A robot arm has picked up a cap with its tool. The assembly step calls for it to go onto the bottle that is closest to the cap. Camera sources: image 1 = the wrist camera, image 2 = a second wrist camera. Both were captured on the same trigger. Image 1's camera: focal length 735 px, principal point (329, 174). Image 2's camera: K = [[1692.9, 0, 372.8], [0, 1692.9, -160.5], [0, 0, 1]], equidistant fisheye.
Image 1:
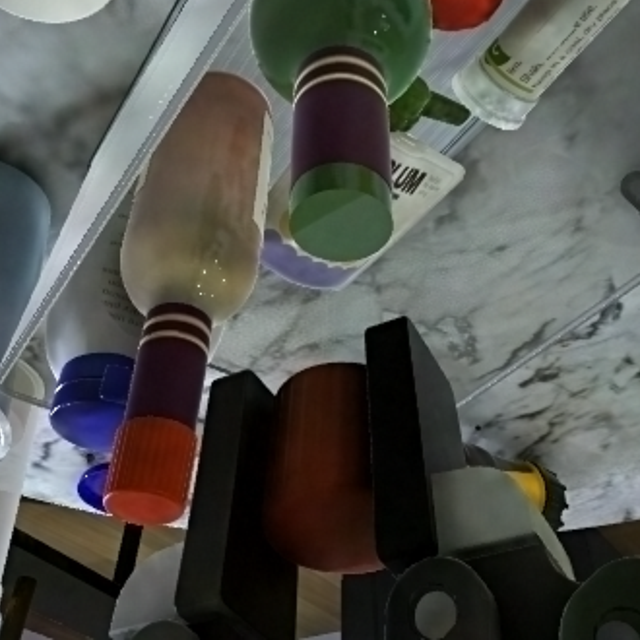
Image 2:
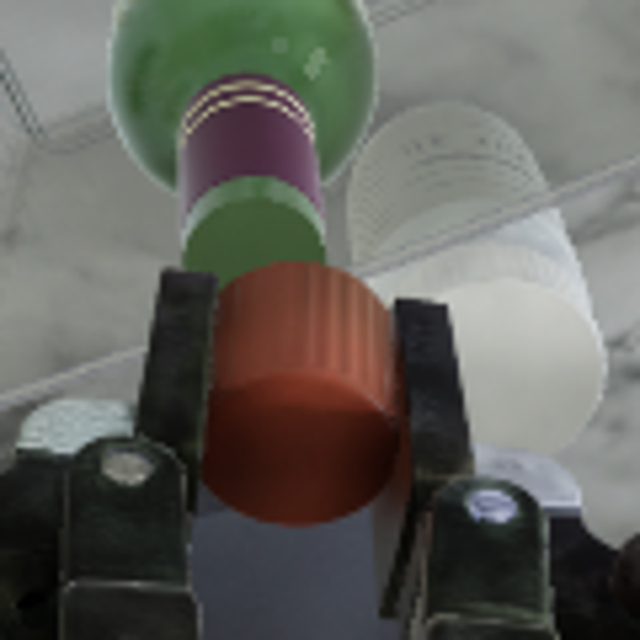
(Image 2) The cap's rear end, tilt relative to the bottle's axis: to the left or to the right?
left
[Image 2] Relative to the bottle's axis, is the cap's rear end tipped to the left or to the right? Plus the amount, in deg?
left, 4°
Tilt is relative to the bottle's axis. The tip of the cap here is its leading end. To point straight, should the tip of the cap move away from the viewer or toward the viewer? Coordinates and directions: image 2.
away
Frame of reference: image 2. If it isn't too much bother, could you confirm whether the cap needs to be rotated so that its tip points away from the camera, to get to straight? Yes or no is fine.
Yes
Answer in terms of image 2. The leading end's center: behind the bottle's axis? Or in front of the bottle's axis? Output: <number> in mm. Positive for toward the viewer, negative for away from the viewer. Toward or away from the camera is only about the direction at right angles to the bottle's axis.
6.5
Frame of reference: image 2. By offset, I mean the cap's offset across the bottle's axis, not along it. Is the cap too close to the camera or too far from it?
Too close
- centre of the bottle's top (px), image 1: (341, 227)
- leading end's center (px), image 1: (343, 409)
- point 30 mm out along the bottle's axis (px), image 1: (341, 357)
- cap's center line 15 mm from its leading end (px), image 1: (343, 490)
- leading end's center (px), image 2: (297, 340)
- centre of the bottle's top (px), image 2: (254, 263)
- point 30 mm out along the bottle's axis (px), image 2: (262, 369)
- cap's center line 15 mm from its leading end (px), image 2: (295, 417)
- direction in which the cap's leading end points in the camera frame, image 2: [-0.03, -0.33, 0.94]
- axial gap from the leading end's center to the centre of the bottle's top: 34.9 mm
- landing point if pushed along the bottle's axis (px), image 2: (283, 219)
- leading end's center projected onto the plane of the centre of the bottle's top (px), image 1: (343, 254)
